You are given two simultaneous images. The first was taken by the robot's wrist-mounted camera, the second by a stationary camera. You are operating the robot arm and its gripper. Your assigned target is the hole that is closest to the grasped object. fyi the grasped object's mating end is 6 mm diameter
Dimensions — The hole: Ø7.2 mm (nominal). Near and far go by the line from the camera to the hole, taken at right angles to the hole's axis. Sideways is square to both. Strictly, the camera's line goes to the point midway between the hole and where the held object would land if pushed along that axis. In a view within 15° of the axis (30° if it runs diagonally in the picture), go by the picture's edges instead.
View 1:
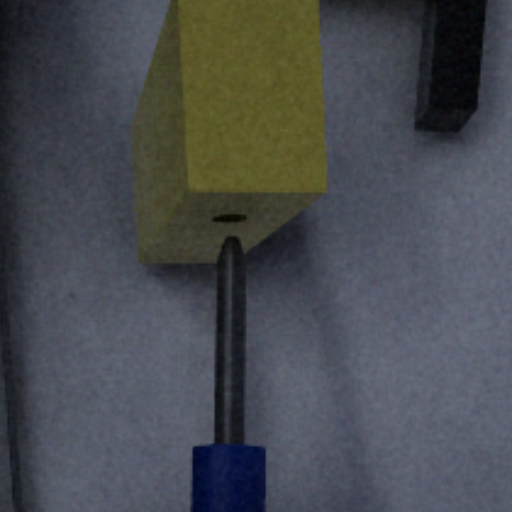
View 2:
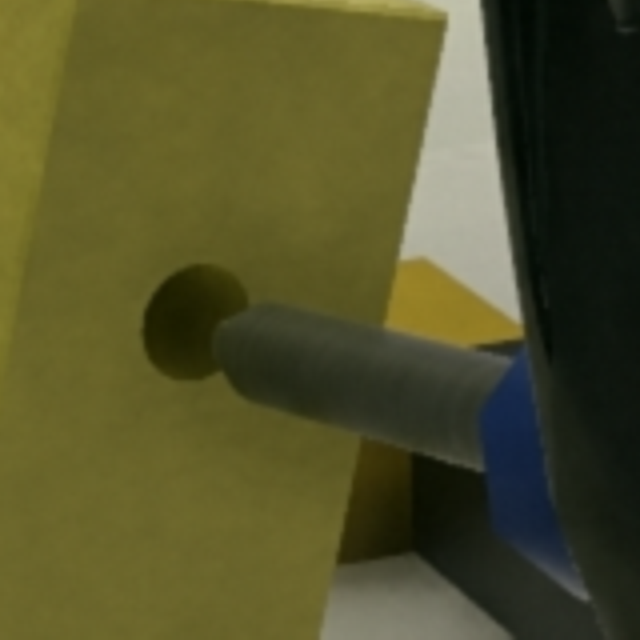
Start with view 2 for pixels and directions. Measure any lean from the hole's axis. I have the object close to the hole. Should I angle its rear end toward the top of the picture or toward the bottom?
Bottom
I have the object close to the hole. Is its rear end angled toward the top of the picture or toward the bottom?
Top
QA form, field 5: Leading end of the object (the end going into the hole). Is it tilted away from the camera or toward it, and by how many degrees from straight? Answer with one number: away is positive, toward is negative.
10°
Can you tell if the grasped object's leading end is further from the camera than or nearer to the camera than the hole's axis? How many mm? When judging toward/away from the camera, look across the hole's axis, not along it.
further, 0.3 mm
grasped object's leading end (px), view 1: (232, 237)
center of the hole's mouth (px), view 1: (229, 218)
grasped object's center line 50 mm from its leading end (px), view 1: (228, 483)
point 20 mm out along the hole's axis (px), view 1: (235, 317)
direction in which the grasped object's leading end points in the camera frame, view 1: [0.01, -0.99, 0.16]
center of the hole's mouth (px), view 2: (196, 322)
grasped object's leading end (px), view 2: (232, 343)
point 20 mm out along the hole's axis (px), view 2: (375, 428)
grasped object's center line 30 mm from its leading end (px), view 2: (480, 410)
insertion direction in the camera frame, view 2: [-0.39, -0.21, 0.90]
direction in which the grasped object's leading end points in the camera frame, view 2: [-0.31, -0.03, 0.95]
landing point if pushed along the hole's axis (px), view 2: (199, 324)
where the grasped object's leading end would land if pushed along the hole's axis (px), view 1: (230, 218)
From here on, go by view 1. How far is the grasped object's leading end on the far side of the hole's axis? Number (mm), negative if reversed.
0.1
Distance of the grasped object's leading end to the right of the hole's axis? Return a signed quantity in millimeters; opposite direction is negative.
0.2
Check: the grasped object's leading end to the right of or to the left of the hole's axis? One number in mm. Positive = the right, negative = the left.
0.2
